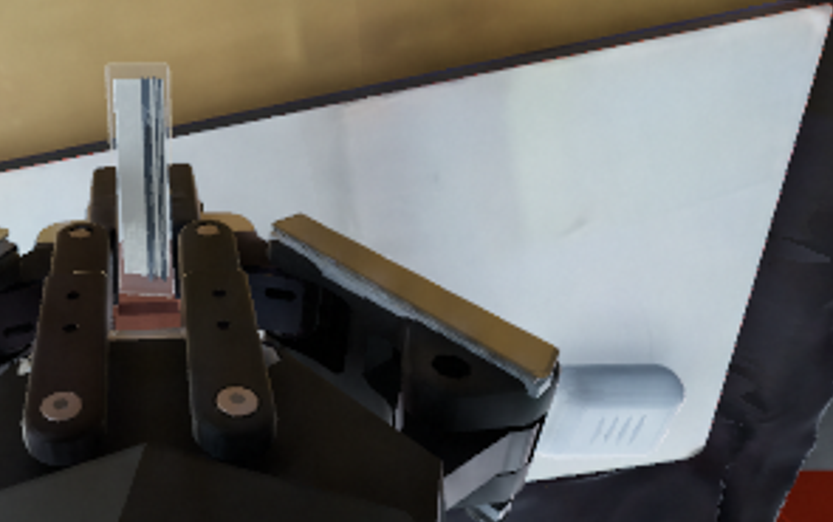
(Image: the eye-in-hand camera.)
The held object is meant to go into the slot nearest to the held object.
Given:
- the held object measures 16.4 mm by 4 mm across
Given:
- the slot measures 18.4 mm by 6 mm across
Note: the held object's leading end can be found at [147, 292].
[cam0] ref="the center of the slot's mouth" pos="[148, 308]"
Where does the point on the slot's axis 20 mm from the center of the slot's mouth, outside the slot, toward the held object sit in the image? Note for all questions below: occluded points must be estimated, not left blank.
[146, 252]
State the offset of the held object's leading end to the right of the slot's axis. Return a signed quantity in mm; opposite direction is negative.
0
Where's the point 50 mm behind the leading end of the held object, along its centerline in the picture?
[139, 128]
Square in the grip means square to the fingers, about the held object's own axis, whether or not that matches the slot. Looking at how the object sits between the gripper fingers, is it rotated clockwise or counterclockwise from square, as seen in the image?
Clockwise
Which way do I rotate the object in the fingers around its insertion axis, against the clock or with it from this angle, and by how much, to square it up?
Against the clock, 12°
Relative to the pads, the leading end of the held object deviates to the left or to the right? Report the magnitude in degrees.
0 degrees
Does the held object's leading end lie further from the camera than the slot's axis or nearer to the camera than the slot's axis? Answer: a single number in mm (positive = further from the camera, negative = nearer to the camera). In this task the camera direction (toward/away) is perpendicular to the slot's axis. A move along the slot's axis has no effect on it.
2
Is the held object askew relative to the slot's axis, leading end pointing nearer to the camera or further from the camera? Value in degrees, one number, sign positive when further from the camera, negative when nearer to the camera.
-7
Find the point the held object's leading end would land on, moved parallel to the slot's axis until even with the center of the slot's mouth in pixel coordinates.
[147, 304]
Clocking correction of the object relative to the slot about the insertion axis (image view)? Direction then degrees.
CCW 12 deg
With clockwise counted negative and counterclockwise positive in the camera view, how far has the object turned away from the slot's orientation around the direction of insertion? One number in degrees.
-12°
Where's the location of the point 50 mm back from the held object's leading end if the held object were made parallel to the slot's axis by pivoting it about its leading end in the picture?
[141, 137]
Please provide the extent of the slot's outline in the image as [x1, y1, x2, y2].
[117, 301, 179, 315]
